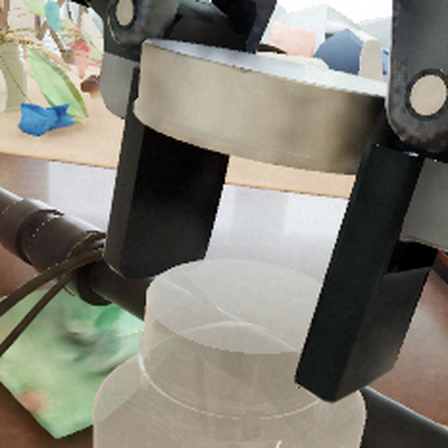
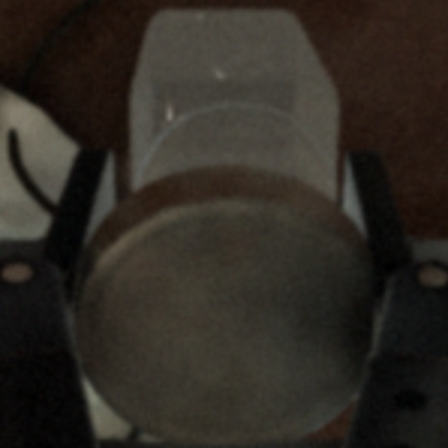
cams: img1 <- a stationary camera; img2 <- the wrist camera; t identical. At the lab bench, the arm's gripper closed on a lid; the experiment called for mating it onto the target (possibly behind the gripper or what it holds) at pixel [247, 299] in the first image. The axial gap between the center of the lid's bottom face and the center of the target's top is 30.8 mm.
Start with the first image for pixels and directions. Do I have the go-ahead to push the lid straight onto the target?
Not yet. Swing the lid's rear end 2° left and 2° toward the camera, pivoting on its leading end. Then guide it straight on.
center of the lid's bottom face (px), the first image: [279, 136]
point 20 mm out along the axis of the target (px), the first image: [261, 196]
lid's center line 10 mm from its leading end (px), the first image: [291, 72]
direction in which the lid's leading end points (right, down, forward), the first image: [-0.20, 0.90, 0.38]
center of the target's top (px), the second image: [237, 221]
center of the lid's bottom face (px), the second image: [227, 300]
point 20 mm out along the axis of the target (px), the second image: [239, 268]
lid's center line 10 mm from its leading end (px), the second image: [227, 335]
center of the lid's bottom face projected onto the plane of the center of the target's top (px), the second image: [226, 222]
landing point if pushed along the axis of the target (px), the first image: [256, 303]
